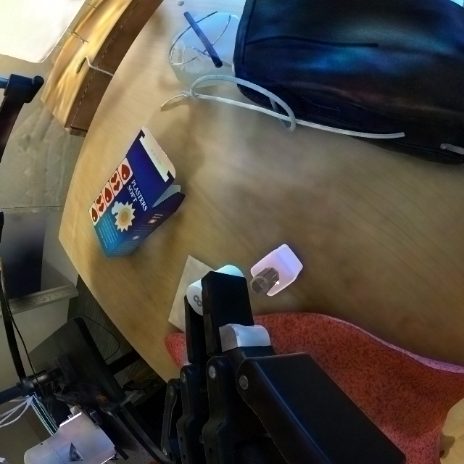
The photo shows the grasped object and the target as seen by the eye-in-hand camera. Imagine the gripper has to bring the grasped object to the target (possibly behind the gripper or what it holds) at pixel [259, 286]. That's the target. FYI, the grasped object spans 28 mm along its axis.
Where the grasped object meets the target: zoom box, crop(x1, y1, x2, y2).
crop(190, 230, 300, 340)
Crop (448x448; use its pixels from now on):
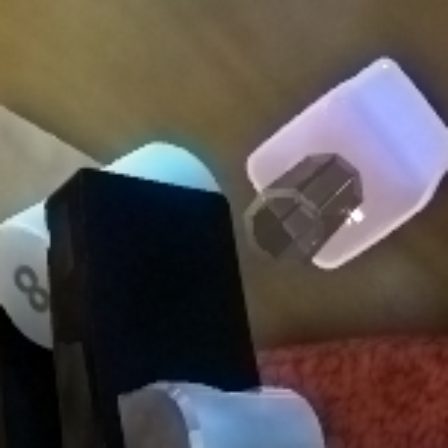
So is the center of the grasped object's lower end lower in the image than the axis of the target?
No
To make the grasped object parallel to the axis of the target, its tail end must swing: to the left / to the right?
Right
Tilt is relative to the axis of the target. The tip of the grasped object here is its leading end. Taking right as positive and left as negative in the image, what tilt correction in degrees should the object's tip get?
-13°
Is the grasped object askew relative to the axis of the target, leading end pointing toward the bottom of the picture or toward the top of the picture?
Up
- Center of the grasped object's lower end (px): (174, 203)
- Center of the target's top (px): (283, 229)
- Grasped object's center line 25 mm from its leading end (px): (47, 280)
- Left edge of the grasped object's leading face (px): (125, 189)
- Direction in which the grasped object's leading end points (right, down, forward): [0.61, -0.23, 0.76]
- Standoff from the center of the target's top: 18 mm
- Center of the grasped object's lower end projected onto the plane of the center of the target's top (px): (225, 170)
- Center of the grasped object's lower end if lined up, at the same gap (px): (239, 269)
